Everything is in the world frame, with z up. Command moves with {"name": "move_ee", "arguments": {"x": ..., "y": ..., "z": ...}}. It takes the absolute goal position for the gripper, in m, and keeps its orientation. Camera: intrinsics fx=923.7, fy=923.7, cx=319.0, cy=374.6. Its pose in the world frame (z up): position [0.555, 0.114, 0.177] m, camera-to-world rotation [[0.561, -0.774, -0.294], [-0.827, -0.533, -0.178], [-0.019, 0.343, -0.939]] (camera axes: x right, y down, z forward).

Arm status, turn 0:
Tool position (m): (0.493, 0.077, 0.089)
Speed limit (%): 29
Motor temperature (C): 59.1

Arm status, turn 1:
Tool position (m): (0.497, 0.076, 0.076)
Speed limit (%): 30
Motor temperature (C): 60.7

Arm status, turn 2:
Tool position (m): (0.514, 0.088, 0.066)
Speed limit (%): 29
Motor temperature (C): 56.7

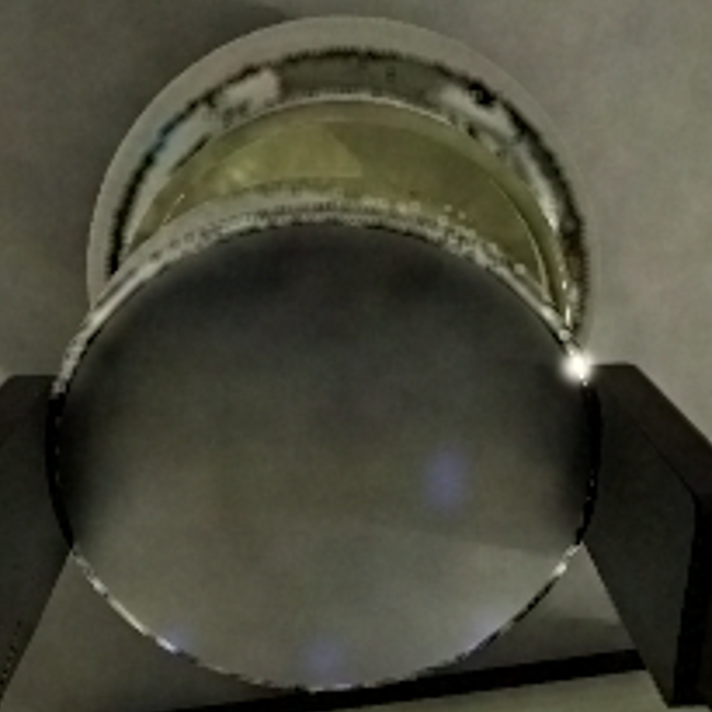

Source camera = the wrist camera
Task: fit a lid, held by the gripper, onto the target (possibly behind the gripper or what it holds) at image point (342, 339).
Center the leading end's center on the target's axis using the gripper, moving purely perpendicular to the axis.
{"name": "move_ee", "arguments": {"x": 0.522, "y": 0.091, "z": 0.066}}
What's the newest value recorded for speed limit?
29%
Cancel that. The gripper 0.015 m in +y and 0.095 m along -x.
{"name": "move_ee", "arguments": {"x": 0.419, "y": 0.103, "z": 0.066}}
